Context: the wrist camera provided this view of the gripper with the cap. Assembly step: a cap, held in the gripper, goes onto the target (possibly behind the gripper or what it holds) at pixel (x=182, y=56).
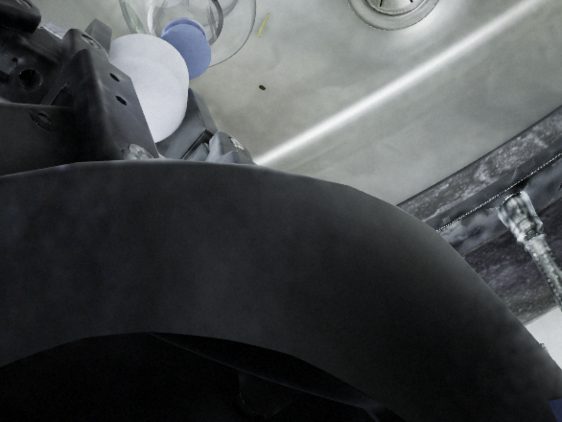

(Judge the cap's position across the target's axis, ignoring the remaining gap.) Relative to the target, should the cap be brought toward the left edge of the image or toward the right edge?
It should be brought toward the right edge.

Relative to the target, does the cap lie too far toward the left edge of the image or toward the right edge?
It lies too far toward the left edge.

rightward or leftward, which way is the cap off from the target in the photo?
leftward

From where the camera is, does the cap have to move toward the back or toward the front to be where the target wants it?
front
